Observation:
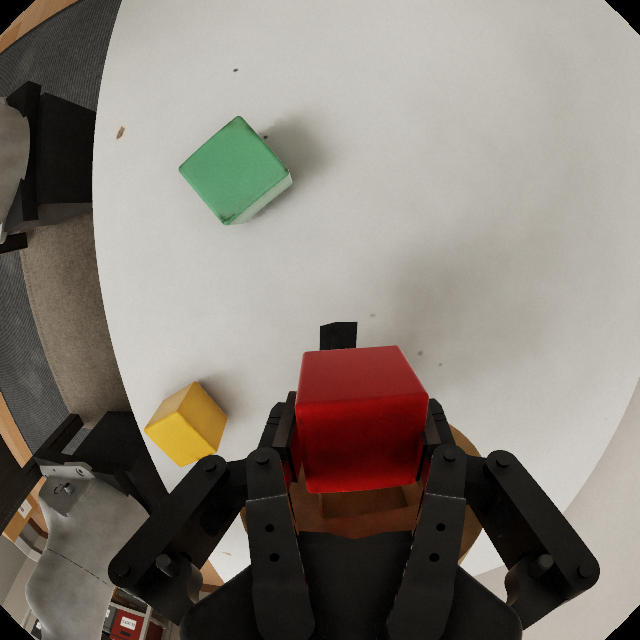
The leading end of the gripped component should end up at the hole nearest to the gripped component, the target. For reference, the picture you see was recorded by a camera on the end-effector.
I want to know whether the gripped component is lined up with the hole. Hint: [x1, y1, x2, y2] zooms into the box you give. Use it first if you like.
[220, 330, 460, 570]
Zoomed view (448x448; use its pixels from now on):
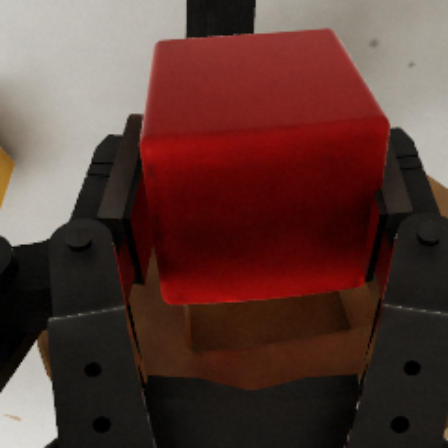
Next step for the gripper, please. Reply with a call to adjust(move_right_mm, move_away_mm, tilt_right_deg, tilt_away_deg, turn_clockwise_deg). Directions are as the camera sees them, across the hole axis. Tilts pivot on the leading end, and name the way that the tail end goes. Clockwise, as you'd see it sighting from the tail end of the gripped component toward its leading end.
adjust(3.6, 0.3, -1, -2, -3)
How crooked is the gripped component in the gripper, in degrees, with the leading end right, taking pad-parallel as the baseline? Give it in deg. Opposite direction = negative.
0
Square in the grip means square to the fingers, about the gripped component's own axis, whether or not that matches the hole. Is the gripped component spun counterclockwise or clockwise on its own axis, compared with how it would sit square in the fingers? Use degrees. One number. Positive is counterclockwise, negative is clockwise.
+5
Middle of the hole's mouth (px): [270, 270]
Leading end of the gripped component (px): [257, 234]
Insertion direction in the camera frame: [0.09, 0.94, 0.33]
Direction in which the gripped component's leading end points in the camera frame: [0.07, 0.95, 0.30]
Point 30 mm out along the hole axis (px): [271, 192]
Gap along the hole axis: 15 mm
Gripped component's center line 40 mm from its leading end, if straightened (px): [253, 107]
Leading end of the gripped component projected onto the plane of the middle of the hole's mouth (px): [257, 271]
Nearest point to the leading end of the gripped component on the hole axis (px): [270, 233]
